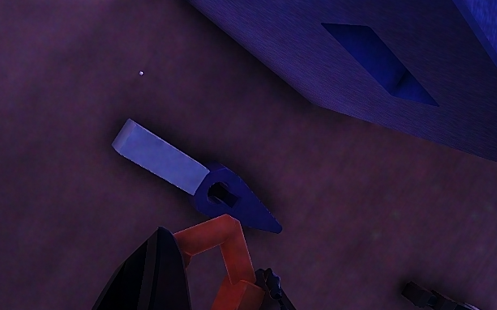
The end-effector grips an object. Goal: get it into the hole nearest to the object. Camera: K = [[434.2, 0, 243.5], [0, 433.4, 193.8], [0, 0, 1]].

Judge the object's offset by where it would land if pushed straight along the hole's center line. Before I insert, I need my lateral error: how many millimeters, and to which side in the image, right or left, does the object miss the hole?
8 mm, left
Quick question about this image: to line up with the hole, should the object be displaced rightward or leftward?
It should be displaced rightward.
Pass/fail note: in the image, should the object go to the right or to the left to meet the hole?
To the right
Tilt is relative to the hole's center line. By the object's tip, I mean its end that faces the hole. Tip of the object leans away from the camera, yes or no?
Yes
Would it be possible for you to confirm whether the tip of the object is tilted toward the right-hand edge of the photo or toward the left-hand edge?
It is tilted toward the left-hand edge.
